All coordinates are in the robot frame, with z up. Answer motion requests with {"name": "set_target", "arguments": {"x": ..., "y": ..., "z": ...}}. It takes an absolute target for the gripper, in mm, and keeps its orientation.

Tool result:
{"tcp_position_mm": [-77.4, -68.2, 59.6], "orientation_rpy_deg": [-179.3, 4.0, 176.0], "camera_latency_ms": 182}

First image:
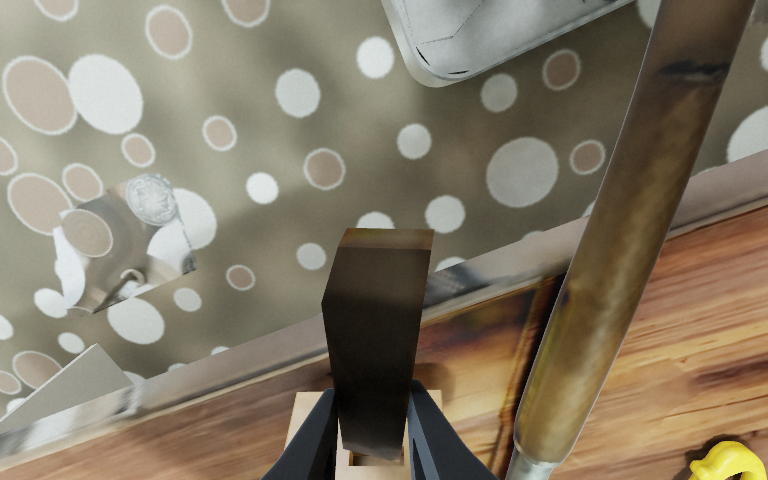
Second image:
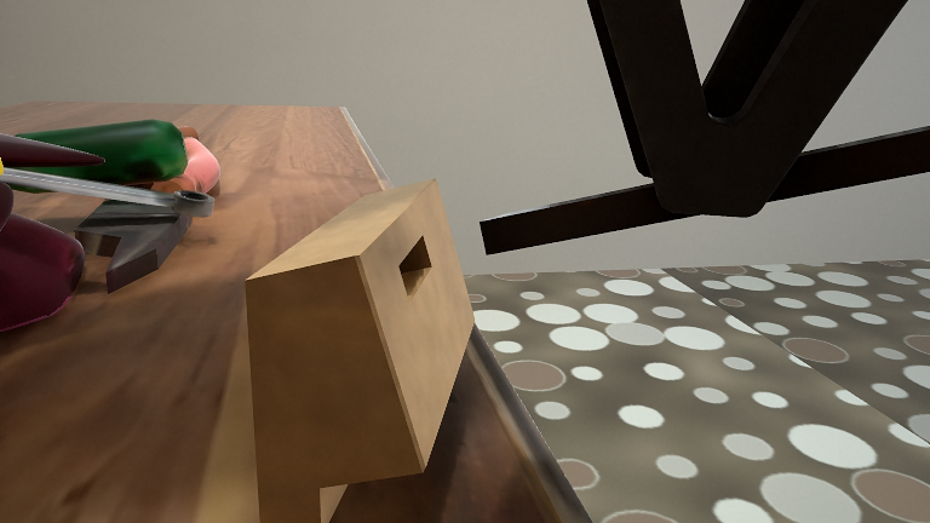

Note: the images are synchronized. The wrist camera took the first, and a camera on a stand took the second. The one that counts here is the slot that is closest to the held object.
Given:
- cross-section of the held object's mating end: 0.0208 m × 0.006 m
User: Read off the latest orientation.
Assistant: [-179.3, 4.0, 176.0]

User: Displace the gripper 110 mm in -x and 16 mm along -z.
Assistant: {"name": "set_target", "arguments": {"x": -187.4, "y": -68.2, "z": 43.6}}
